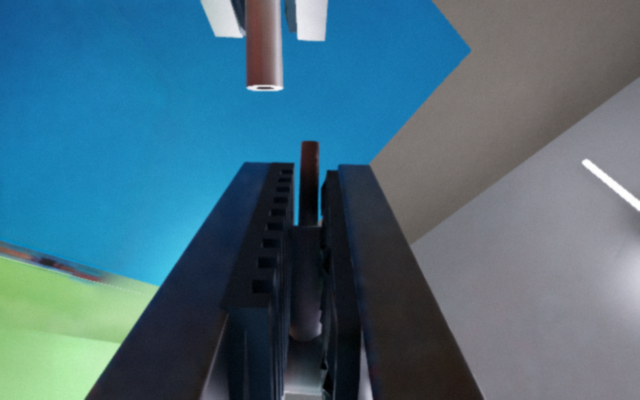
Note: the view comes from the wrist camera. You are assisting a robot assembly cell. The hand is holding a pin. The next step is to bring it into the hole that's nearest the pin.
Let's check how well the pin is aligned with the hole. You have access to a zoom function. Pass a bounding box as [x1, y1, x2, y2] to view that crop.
[160, 0, 450, 290]
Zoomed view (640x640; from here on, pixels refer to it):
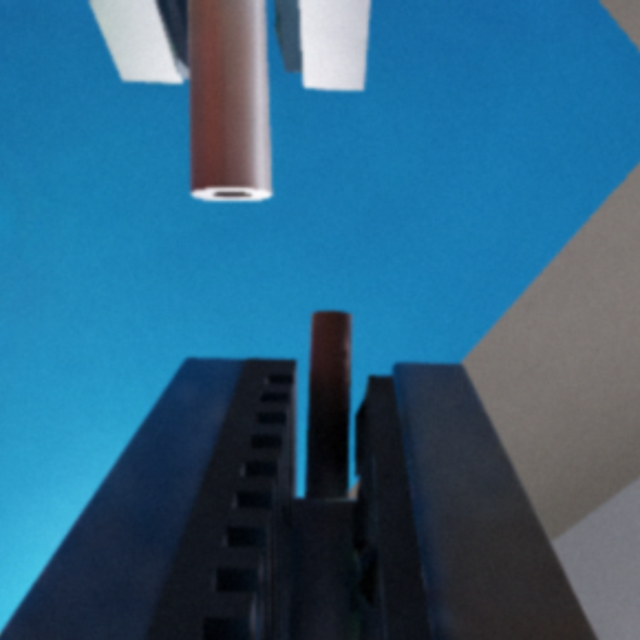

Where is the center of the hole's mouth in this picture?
(232, 193)

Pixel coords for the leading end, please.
(331, 310)

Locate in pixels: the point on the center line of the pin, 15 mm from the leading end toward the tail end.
(326, 501)

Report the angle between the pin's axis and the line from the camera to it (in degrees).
80

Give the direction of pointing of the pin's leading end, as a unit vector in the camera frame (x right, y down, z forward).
[0.03, -1.00, 0.03]

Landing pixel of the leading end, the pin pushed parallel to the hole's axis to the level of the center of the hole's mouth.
(335, 192)

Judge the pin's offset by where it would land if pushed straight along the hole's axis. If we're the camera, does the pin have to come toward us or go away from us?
away from us

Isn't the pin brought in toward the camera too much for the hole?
Yes

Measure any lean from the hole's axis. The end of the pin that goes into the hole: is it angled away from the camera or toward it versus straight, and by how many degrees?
Away from the camera, 6°

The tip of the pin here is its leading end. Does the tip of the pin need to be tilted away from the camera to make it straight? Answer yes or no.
no

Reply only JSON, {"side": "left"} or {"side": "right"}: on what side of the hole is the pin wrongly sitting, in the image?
{"side": "right"}
